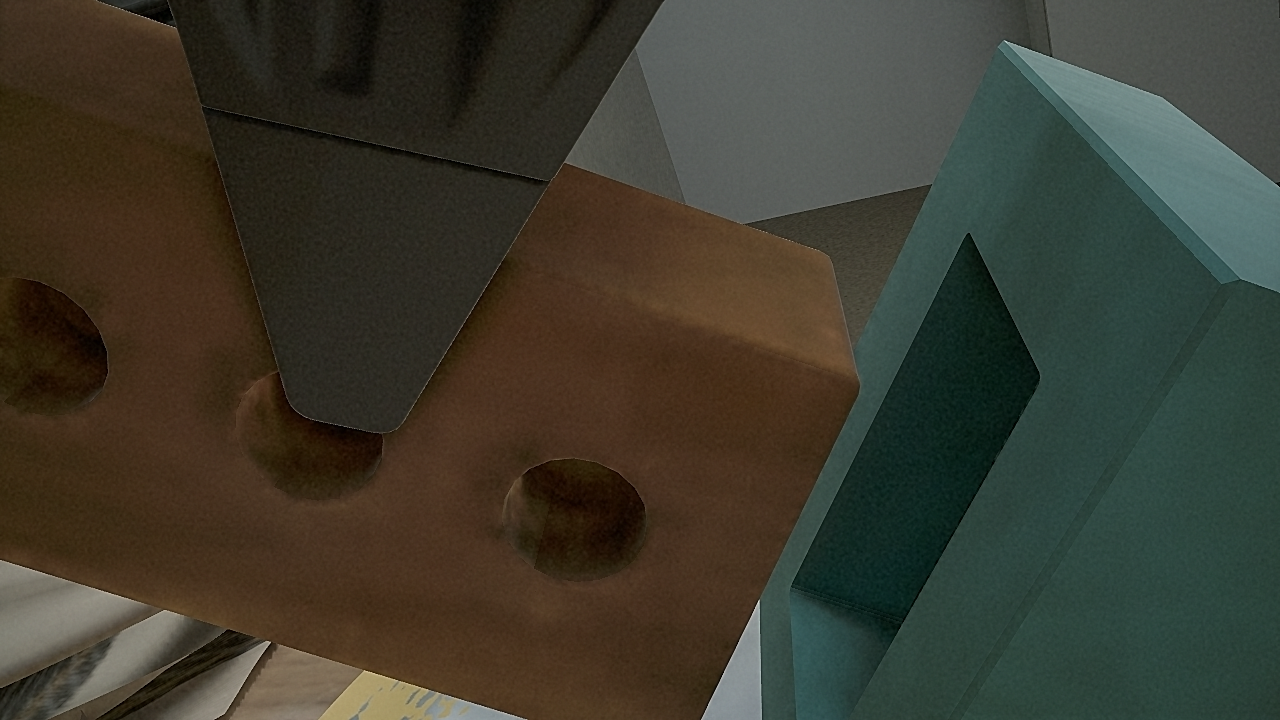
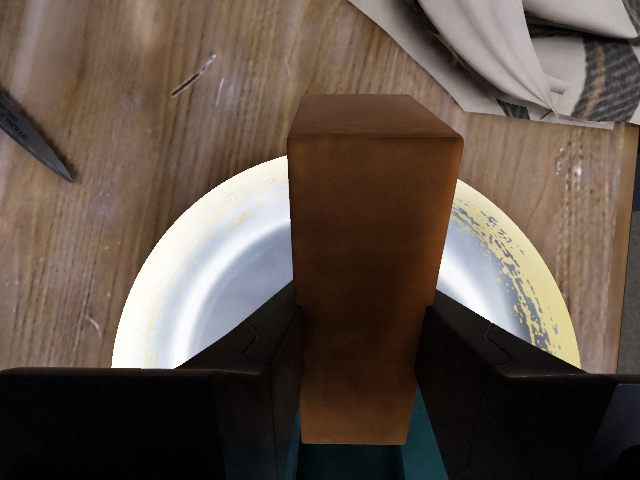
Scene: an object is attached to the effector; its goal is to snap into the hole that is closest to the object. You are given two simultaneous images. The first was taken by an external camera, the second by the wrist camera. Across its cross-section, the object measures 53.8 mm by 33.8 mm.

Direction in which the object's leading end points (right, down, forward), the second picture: [0.00, 0.86, 0.50]
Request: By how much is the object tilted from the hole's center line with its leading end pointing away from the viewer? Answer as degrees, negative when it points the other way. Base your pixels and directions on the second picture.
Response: 0
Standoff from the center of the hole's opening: 13.7 mm
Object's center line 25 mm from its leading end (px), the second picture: (351, 330)
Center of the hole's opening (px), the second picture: (346, 412)
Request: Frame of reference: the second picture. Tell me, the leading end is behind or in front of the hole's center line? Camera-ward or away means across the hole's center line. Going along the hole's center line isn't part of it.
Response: Behind
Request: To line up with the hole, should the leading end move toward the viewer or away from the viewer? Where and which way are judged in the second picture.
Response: Toward
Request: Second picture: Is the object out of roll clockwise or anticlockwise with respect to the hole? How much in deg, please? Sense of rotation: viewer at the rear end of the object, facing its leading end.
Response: 1° anticlockwise
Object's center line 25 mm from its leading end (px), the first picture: (559, 440)
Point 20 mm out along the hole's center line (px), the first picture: (725, 455)
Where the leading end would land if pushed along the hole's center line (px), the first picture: (868, 540)
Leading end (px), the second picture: (349, 377)
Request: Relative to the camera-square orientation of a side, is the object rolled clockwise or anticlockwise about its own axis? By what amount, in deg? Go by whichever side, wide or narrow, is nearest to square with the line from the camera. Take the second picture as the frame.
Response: 6° anticlockwise
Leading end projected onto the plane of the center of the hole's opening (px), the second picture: (347, 400)
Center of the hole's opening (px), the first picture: (887, 507)
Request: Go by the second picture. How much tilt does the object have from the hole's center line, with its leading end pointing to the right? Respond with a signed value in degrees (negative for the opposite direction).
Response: 0
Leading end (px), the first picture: (760, 505)
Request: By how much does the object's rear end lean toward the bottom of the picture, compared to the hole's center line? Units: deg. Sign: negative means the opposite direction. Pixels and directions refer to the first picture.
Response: 0
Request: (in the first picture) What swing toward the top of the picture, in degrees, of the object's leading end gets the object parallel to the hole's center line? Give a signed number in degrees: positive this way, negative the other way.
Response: 0
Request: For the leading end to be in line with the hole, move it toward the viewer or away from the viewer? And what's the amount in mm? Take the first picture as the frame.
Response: 3.1 mm toward
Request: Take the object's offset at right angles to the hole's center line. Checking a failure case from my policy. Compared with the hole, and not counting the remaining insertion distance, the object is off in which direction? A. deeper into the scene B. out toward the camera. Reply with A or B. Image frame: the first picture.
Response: A
